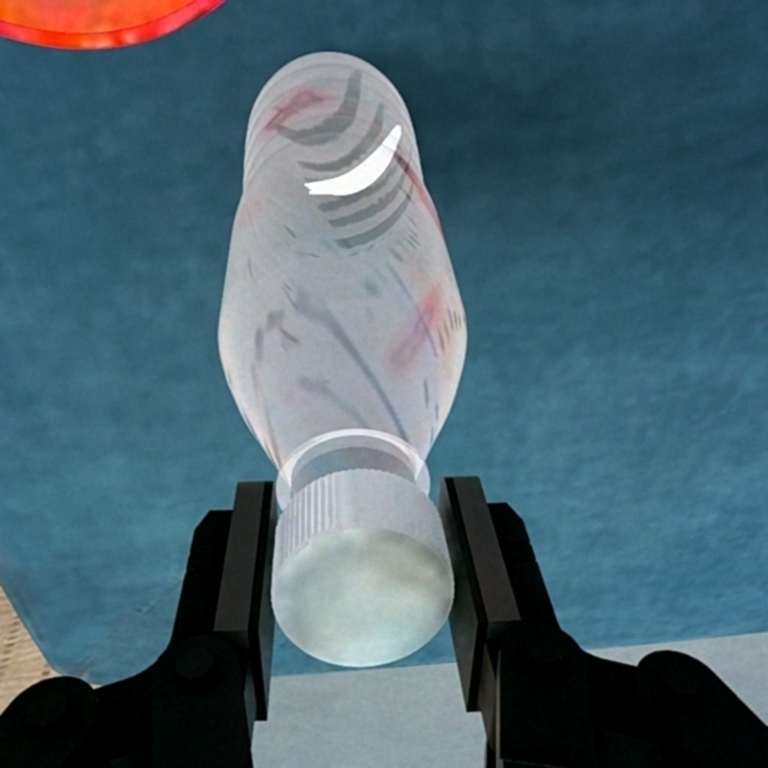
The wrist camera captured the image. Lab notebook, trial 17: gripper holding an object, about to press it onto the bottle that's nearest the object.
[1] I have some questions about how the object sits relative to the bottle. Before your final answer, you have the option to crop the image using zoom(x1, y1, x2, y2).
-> zoom(180, 360, 480, 660)
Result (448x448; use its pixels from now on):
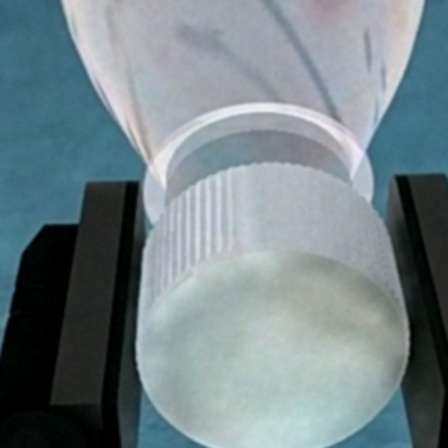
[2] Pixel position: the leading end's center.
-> [268, 268]
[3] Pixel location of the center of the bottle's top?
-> [259, 197]
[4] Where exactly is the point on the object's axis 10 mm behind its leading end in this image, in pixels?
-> [271, 317]
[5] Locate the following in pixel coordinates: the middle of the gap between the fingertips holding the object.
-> [268, 261]
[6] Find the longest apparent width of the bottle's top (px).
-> 231
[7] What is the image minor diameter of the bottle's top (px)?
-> 156
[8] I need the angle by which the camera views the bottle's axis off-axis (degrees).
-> 48
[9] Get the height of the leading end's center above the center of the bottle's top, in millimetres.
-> 13
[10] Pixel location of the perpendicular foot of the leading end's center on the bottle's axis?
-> [264, 268]
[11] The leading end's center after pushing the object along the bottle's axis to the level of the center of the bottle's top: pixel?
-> [263, 196]
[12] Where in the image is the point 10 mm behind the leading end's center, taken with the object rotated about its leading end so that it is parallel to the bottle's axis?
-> [272, 332]
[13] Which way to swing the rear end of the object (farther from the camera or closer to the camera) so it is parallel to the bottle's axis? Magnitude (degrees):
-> 14 degrees farther
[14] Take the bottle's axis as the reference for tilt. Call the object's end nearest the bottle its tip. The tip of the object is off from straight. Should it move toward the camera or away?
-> toward
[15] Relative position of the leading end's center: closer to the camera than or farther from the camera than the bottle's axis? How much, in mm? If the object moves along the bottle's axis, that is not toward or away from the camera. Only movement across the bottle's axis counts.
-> 0 mm
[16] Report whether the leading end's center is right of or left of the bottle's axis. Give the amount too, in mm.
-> 1 mm right
